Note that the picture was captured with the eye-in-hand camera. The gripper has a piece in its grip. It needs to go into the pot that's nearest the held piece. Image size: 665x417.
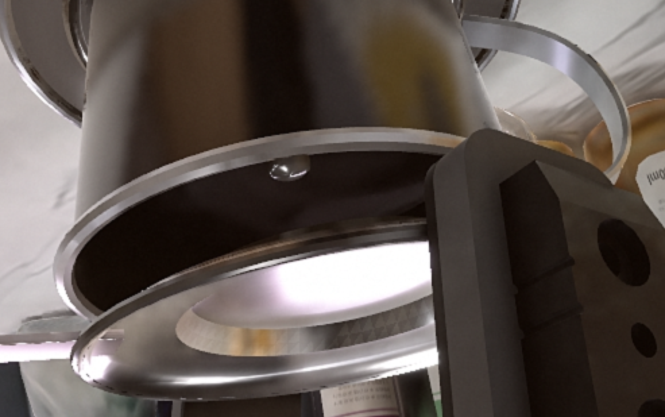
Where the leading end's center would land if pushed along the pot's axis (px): [329, 251]
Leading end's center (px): [333, 272]
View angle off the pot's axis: 68°
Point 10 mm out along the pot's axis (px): [320, 332]
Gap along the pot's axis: 3.5 mm

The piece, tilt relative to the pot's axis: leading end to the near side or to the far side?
Near side
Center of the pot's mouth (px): [311, 271]

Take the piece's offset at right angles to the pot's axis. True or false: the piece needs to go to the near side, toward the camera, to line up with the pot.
False
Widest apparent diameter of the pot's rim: 460 px
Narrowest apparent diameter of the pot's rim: 180 px
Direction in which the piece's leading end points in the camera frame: [-0.19, -0.89, 0.41]
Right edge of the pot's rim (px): [528, 235]

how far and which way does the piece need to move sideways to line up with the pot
3.2 mm left
